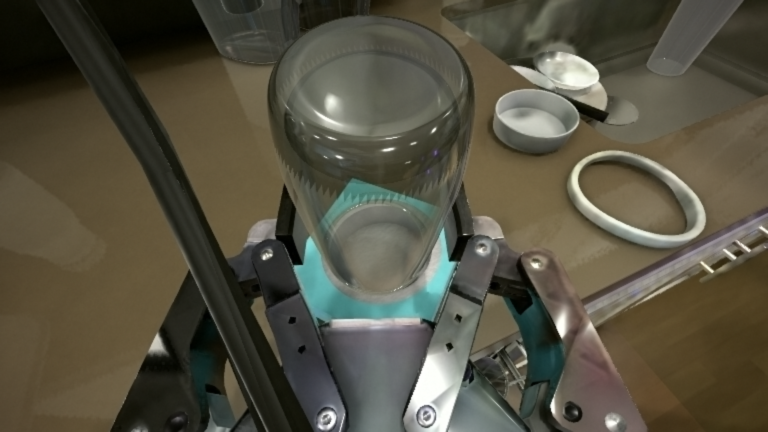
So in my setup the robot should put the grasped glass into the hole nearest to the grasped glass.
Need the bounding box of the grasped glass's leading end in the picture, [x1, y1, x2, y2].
[325, 201, 427, 295]

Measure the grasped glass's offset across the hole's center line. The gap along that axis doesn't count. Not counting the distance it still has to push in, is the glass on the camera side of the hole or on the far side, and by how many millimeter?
On the camera side, 11 mm.

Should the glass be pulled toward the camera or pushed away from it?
pushed

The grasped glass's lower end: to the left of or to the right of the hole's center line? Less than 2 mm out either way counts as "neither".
left

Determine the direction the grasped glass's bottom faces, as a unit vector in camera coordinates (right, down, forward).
[-0.01, 0.47, 0.88]

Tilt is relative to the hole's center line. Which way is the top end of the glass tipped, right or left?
It's tipped right.

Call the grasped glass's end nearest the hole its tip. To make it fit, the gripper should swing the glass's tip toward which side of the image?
Right

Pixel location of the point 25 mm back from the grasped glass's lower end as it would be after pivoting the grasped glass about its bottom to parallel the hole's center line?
[373, 222]

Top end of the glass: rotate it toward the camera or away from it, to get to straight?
Away

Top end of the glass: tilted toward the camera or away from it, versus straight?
Toward

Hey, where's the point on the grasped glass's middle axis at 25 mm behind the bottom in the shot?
[375, 227]

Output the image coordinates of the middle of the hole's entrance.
[380, 245]

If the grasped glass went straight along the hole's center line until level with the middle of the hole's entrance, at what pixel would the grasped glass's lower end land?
[378, 259]

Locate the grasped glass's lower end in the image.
[376, 245]

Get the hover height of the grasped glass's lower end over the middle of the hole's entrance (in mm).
19

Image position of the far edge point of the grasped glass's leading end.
[371, 201]
